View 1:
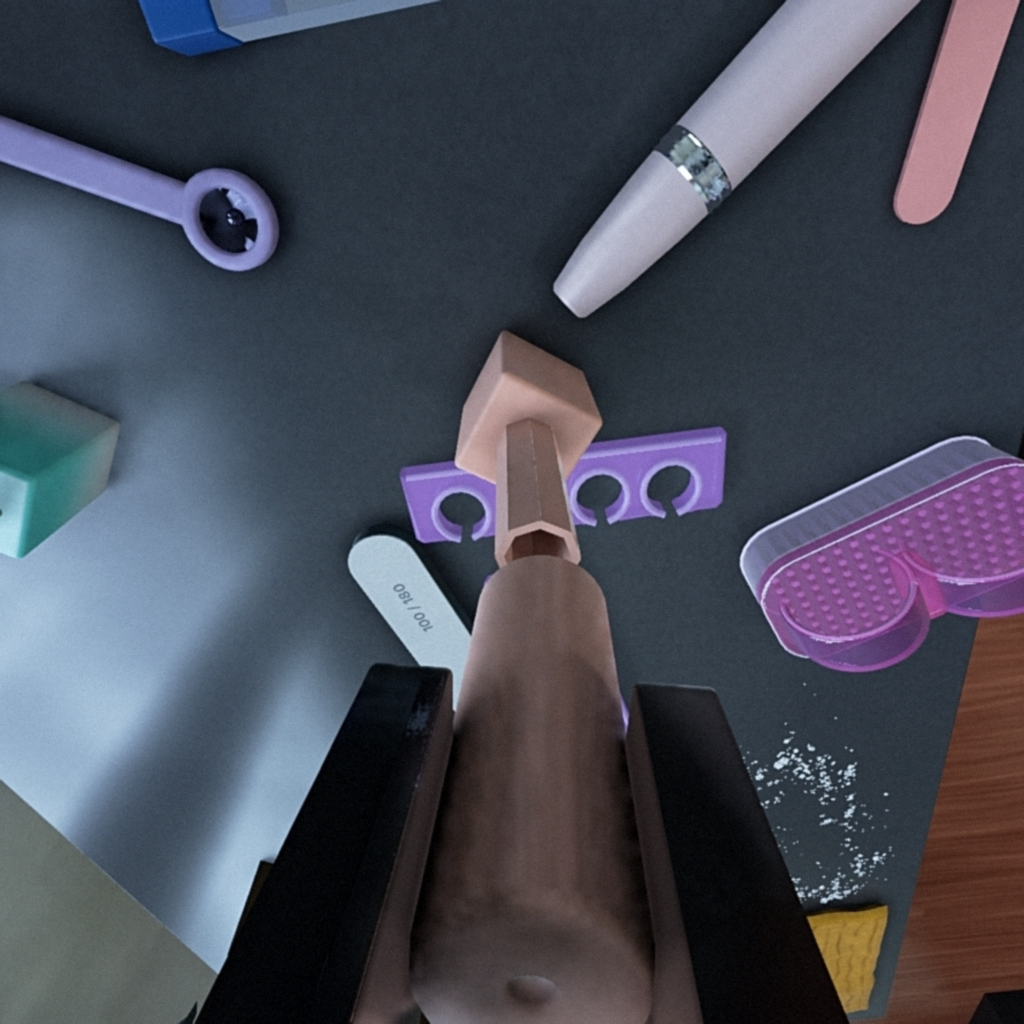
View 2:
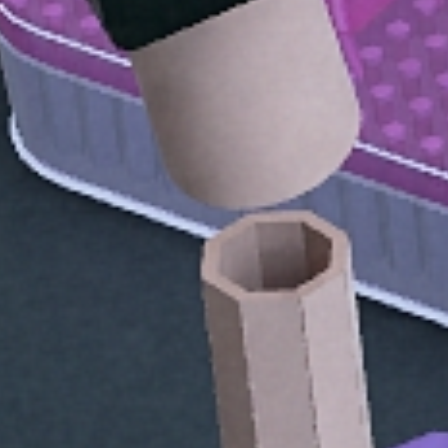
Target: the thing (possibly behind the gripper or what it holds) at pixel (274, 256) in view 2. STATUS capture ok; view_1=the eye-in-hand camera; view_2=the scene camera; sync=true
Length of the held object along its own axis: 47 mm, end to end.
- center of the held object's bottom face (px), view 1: [541, 613]
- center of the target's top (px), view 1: [537, 557]
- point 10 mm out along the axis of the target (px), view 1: [541, 597]
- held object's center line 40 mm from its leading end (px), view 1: [534, 887]
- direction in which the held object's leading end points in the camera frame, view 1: [0.06, -0.35, 0.93]
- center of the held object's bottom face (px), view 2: [261, 134]
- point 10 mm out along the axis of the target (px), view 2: [263, 165]
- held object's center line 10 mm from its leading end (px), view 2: [234, 54]
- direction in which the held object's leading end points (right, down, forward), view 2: [0.24, 0.67, 0.70]
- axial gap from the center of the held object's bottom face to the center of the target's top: 13.5 mm
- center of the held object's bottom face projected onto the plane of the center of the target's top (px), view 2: [276, 257]
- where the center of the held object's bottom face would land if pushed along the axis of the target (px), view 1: [536, 557]

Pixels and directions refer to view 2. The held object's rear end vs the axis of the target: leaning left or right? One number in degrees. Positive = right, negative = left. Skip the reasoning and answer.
-8

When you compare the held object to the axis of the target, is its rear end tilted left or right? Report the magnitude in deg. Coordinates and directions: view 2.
left, 8°

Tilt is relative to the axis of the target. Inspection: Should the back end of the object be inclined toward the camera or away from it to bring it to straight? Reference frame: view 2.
The back end should be inclined 7° away from the camera.

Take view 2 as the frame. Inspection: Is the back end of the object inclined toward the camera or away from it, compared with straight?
The back end is inclined 7° toward the camera.

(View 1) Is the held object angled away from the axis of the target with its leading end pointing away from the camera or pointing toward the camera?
away
